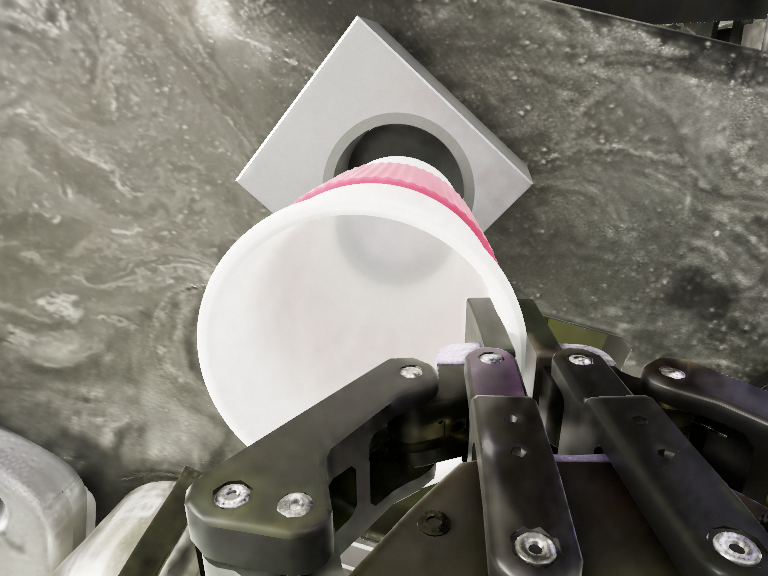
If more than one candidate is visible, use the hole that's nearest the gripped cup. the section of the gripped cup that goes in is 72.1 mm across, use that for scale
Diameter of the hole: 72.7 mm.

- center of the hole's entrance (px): (396, 192)
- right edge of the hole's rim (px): (463, 195)
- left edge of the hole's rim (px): (332, 190)
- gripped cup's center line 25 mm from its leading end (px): (394, 232)
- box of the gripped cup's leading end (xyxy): [334, 156, 461, 280]
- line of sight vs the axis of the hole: 15°
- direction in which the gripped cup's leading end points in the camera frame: [0.09, -0.35, 0.93]
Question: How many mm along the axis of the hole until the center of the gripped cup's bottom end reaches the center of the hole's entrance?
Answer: Unclear when looking along the axis: roughly 1 to 33 mm. A look from the side would help.
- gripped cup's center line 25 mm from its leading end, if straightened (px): (389, 233)
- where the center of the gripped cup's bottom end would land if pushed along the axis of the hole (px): (400, 215)
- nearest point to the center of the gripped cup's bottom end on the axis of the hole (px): (393, 197)
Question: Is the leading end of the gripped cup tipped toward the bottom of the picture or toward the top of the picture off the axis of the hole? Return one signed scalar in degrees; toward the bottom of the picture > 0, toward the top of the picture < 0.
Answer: 1
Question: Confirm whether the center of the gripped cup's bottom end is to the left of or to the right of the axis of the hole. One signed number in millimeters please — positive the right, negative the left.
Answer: 2.4
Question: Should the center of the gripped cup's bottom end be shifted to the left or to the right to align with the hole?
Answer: left
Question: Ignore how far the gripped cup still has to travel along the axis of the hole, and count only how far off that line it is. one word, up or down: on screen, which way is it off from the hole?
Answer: down
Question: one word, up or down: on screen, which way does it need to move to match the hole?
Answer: up
